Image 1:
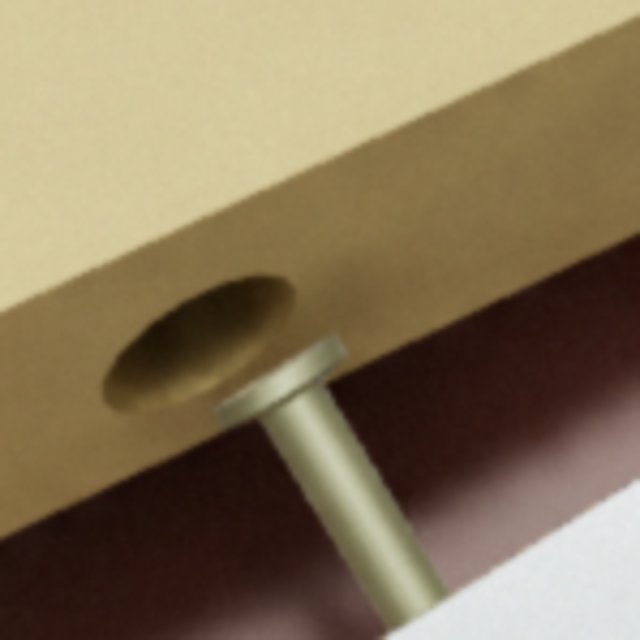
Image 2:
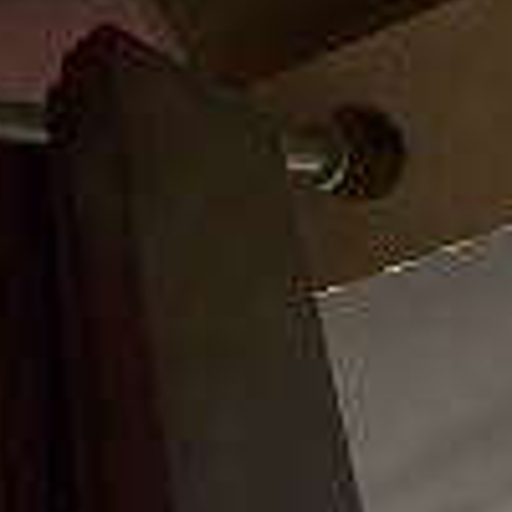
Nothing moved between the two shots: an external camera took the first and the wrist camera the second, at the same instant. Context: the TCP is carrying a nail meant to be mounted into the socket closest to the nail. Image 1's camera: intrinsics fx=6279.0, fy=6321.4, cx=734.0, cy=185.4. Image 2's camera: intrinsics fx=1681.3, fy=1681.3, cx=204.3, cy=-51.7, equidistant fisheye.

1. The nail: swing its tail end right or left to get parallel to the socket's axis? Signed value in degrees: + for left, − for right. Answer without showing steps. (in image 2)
-17

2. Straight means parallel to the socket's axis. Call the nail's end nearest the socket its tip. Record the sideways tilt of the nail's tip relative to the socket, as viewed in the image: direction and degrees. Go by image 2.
Right, 17°

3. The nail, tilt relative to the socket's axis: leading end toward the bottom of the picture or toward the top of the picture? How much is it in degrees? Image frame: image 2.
down, 18 deg
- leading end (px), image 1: (273, 372)
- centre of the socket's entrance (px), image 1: (199, 344)
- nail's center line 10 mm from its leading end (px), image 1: (400, 580)
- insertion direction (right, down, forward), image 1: [-0.52, -0.77, 0.37]
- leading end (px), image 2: (320, 156)
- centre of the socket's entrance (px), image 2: (357, 153)
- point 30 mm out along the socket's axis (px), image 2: (226, 269)
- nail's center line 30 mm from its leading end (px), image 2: (90, 130)
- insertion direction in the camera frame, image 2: [0.40, -0.18, 0.90]
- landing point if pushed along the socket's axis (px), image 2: (328, 149)
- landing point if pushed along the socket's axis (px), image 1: (250, 334)
